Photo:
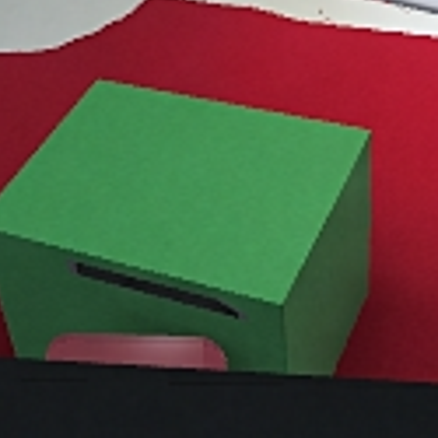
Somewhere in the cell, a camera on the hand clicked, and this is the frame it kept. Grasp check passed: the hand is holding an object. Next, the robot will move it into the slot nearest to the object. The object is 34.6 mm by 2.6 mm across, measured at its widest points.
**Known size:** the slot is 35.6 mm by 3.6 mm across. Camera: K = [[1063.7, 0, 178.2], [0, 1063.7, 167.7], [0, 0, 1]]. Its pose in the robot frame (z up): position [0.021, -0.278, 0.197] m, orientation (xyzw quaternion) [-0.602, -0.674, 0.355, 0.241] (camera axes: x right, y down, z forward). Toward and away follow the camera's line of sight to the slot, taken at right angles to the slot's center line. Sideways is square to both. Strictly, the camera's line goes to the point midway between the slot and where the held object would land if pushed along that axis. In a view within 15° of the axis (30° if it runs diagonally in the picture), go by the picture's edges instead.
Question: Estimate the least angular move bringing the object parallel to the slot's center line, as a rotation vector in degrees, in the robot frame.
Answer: [-1, -4, -25]
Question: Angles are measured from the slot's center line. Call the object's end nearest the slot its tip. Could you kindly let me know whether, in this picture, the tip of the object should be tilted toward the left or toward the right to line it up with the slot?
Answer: The tip should be tilted toward the right.
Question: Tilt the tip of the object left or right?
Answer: Right
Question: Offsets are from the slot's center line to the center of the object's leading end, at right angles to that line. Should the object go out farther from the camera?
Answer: No
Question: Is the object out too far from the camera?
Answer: Yes
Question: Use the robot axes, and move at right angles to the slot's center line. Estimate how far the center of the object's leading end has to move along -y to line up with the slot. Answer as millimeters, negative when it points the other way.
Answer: -0.9
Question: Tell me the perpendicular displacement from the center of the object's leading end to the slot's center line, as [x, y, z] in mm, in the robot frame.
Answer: [0.3, 0.9, 6.9]
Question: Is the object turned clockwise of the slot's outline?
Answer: Yes.
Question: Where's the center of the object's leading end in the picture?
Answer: (137, 339)
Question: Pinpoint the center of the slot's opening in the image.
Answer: (154, 289)
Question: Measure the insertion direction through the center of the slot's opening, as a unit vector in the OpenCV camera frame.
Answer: [0.42, -0.61, 0.67]
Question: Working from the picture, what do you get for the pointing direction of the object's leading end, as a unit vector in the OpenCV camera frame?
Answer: [-0.01, -0.69, 0.73]
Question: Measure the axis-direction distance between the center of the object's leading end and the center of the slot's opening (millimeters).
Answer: 7.6
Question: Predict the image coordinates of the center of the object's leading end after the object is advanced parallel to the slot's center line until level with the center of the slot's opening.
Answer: (154, 311)
